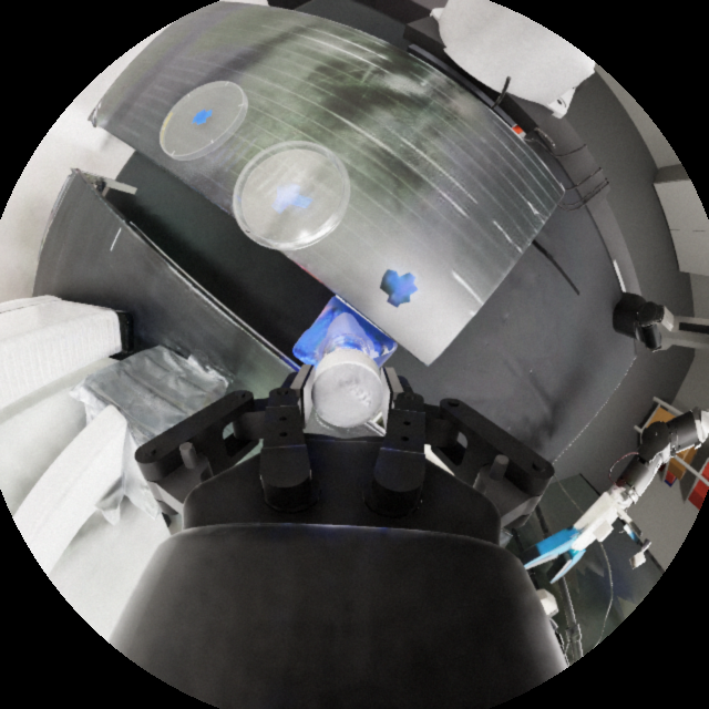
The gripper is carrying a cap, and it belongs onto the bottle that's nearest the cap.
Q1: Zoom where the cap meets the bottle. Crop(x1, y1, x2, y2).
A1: crop(270, 300, 390, 420)
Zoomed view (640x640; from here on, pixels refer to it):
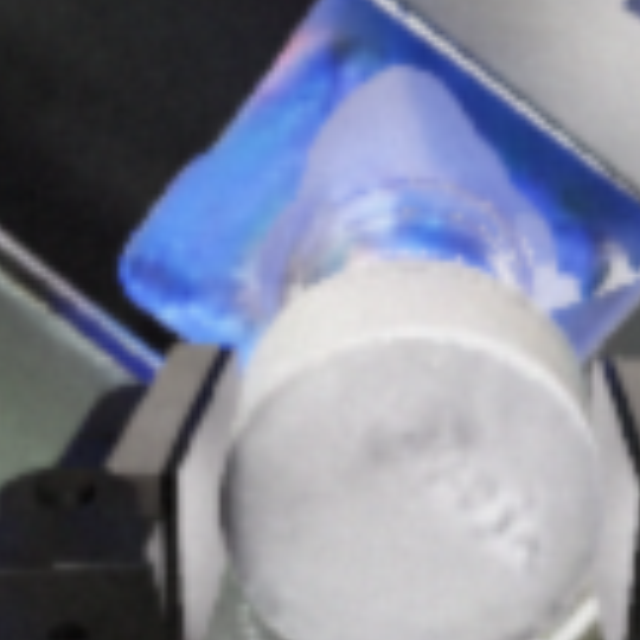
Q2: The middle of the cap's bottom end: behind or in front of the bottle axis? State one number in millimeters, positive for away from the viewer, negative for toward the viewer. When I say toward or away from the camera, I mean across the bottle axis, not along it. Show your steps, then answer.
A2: Leading end at (413, 428), bottle at (415, 363)
Gap along the axis ≈ 31.0 mm
Pushed straight on, it lands at (414, 341)
Its miss has a component of 21.8 px toward the viewer
Scale that way ≈ 6.95 px/mm
Offset = 21.8 / 6.95 = 3.1 mm
Final answer: -3.1
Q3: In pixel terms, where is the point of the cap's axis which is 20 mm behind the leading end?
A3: (412, 505)
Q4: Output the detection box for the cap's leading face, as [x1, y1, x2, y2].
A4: [237, 258, 589, 582]
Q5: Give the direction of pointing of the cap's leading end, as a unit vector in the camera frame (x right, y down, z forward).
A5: [-0.02, -0.30, 0.95]
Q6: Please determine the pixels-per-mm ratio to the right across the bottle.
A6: 7.3
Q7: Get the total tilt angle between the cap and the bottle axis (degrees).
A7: 1°
